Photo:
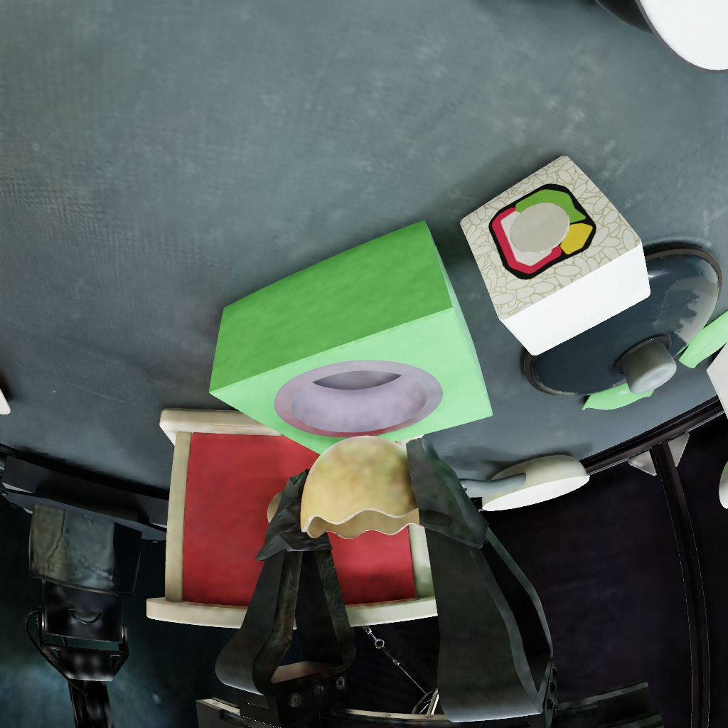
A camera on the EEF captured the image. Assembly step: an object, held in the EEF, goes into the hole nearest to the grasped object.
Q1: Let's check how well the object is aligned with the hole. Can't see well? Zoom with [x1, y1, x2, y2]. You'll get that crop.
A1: [240, 300, 470, 530]
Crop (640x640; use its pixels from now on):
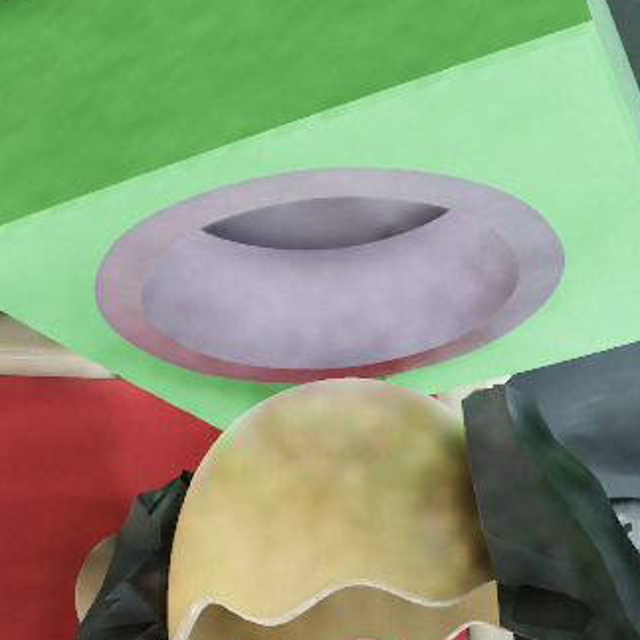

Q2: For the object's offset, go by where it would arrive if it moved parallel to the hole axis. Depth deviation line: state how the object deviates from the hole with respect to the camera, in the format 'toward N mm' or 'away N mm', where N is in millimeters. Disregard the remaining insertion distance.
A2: away 13.9 mm

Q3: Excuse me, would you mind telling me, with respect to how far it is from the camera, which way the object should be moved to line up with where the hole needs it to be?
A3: Nearer the camera

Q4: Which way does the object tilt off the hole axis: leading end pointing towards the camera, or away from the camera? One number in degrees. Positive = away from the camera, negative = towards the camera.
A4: 1

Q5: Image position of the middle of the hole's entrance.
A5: (330, 296)

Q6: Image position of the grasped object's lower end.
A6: (337, 391)

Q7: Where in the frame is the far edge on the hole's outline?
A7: (336, 368)

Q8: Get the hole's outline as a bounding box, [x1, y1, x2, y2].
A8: [141, 196, 519, 369]

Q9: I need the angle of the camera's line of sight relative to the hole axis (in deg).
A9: 64°

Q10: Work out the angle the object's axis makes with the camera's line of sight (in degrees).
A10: 69°

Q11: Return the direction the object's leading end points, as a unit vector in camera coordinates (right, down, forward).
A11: [-0.08, -0.83, 0.55]

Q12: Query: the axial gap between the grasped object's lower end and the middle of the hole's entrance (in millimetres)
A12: 6.2 mm

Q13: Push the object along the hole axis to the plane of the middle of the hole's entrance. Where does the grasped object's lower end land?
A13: (333, 345)

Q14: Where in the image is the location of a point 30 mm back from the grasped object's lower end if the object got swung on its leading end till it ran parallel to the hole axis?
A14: (357, 634)
